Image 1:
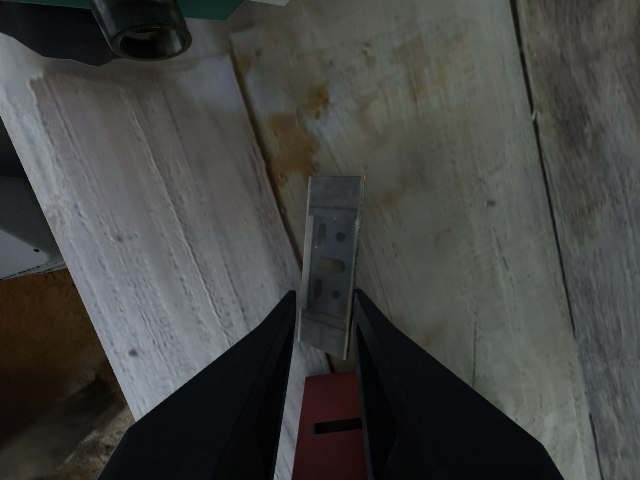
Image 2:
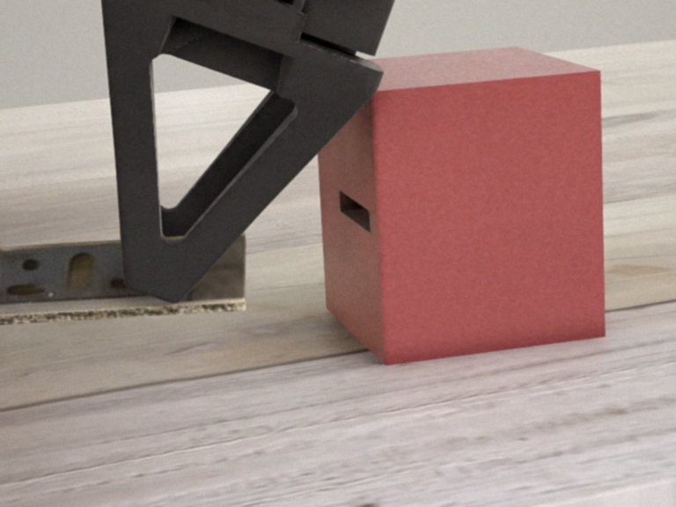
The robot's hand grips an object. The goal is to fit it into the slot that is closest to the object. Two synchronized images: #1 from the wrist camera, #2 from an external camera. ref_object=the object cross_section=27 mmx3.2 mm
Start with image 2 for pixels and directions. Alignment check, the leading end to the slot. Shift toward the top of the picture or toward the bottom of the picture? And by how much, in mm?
12.2 mm up

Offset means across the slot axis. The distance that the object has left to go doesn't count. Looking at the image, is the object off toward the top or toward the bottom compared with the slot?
It's off toward the bottom of the image.

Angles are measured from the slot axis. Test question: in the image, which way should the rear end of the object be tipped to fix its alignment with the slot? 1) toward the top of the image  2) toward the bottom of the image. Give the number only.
2

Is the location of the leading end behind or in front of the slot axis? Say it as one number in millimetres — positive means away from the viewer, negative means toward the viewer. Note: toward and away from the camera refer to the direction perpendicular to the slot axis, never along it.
-3.2

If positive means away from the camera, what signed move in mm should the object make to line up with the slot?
+3.2 mm

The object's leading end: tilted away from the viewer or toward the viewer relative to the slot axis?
toward

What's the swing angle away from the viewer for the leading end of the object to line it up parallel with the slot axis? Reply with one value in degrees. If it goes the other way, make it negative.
14

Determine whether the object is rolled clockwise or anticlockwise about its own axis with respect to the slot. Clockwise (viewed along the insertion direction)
clockwise

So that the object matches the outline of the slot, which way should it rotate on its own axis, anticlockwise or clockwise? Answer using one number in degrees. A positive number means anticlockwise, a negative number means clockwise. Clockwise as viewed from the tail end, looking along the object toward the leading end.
28

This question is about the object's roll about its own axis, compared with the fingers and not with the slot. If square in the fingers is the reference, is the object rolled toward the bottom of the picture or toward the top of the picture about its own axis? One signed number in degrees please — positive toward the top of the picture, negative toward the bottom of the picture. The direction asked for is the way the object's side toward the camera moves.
-29
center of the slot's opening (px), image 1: (345, 424)
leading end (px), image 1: (321, 348)
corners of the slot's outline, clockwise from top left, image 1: (314, 423), (377, 415), (379, 426), (313, 434)
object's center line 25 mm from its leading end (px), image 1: (326, 299)
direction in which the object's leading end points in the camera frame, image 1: [-0.08, 0.99, 0.13]
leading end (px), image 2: (245, 270)
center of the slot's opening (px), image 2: (354, 210)
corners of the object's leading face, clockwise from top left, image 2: (245, 231), (246, 240), (245, 311), (244, 301)
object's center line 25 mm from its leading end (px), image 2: (148, 276)
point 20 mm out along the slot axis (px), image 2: (280, 219)
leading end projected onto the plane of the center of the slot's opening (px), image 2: (362, 257)
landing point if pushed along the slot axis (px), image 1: (332, 406)

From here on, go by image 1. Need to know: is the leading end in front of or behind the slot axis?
behind

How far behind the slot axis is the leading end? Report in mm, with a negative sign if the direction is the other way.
11.7
